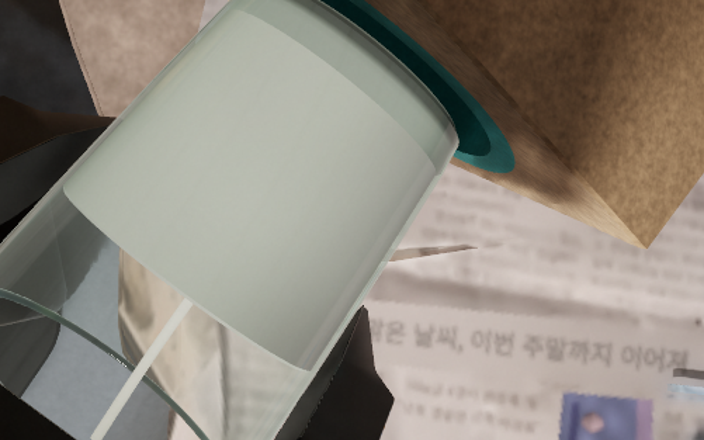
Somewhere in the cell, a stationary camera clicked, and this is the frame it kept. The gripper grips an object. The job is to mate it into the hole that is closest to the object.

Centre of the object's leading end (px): (358, 62)
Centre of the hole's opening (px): (365, 60)
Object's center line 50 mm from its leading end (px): (206, 258)
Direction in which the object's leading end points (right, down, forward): [0.61, -0.79, 0.06]
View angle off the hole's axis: 78 degrees
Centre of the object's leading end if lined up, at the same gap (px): (360, 67)
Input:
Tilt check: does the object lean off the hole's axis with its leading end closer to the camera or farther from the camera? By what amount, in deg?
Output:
0 degrees
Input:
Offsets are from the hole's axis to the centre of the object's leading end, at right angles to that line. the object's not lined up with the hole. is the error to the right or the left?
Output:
to the left
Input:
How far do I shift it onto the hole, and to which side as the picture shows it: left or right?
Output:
1 mm to the right
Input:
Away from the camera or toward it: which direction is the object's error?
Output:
Toward the camera.
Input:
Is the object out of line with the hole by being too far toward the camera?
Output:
Yes
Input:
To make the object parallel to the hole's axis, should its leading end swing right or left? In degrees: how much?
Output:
0 degrees
